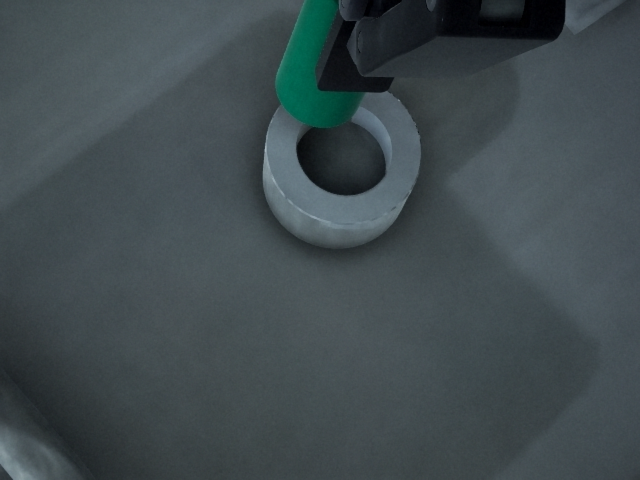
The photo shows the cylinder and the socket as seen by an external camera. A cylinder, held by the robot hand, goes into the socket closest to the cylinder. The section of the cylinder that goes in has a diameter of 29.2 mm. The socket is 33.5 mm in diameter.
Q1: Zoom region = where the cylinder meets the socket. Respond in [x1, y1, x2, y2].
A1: [180, 0, 450, 270]
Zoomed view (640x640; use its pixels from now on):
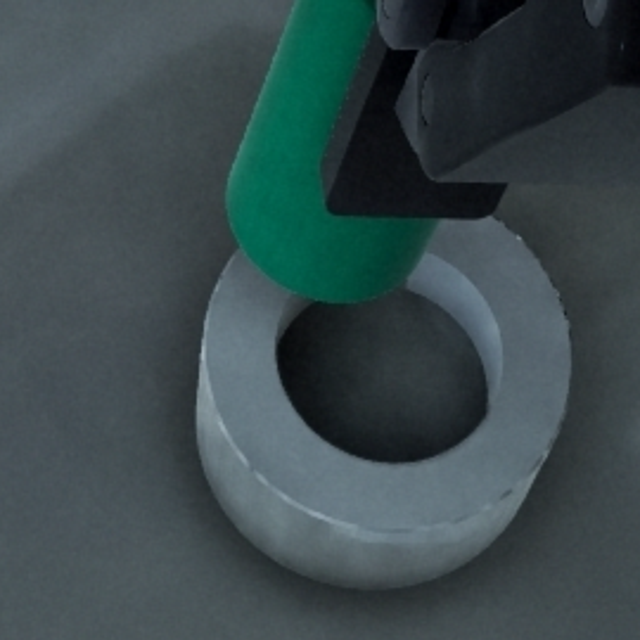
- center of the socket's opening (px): (389, 352)
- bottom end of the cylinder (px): (327, 212)
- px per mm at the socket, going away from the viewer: 6.5
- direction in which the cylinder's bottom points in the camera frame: [-0.22, 0.41, 0.88]
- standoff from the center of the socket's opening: 21.3 mm
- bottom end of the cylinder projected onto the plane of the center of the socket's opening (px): (315, 270)

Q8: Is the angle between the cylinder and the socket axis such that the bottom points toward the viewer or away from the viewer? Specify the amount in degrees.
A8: toward, 11°

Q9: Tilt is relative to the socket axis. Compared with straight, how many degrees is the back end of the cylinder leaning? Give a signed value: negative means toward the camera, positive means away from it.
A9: +11°

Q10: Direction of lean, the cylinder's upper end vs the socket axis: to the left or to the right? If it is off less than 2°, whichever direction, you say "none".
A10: right

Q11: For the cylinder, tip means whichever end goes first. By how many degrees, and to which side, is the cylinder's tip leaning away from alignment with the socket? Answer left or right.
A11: 6 degrees, left

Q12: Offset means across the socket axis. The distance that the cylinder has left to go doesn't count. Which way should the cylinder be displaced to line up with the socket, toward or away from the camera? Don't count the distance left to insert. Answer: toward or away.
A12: toward
